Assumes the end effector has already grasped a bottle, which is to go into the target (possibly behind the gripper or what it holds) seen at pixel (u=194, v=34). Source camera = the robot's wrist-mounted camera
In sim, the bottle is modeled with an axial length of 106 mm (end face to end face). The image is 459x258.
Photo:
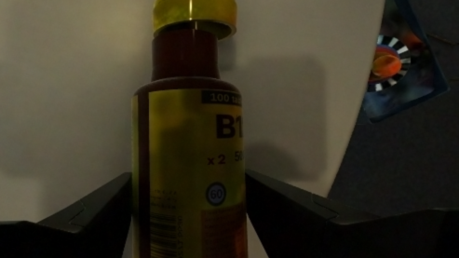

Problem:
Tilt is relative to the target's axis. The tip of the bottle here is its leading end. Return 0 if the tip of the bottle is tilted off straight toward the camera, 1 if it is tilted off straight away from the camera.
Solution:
1
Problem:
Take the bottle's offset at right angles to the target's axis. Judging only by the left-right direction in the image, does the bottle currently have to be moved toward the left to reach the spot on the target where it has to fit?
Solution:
No
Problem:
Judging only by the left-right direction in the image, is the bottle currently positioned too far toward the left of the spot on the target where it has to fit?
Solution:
Yes
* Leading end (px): (184,43)
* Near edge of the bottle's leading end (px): (183,29)
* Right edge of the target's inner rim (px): (231,32)
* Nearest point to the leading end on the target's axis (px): (194,45)
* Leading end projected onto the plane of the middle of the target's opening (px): (184,33)
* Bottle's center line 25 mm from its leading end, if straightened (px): (185,96)
